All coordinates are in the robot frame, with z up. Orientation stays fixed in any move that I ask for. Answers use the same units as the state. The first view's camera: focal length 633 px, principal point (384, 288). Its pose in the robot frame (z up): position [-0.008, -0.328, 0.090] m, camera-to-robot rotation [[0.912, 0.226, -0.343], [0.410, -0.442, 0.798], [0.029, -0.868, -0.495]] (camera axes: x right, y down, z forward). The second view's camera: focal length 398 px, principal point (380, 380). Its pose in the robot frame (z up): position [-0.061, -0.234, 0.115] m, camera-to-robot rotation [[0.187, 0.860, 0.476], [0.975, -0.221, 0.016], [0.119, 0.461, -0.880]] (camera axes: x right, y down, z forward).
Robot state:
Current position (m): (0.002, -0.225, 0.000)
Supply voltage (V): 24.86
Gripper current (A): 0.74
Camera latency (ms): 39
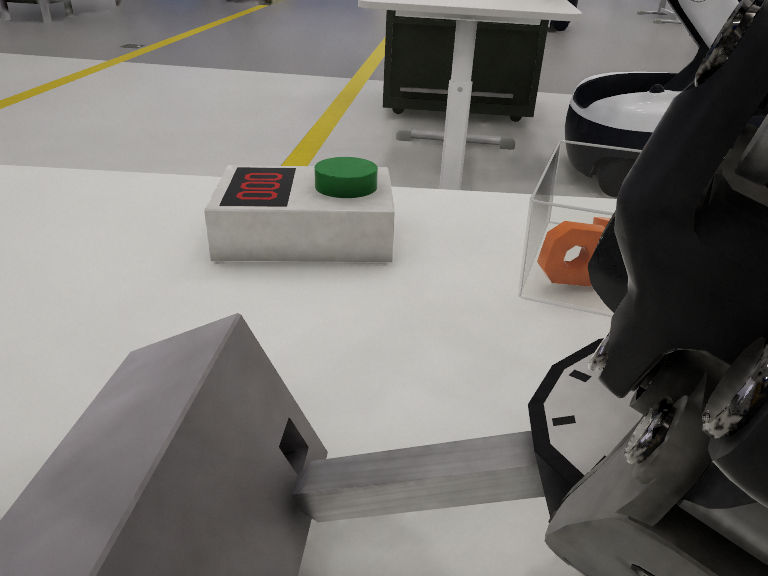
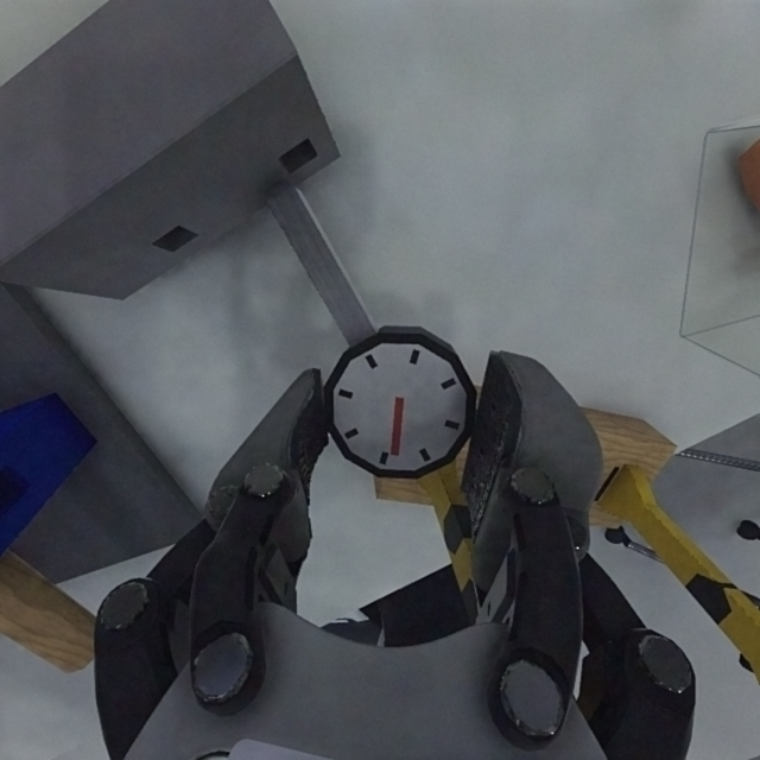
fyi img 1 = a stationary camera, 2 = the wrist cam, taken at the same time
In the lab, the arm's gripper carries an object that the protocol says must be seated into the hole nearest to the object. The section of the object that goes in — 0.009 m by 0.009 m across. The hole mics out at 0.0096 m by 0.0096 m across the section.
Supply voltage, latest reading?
24.86 V
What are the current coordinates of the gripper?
(0.002, -0.225, 0.000)
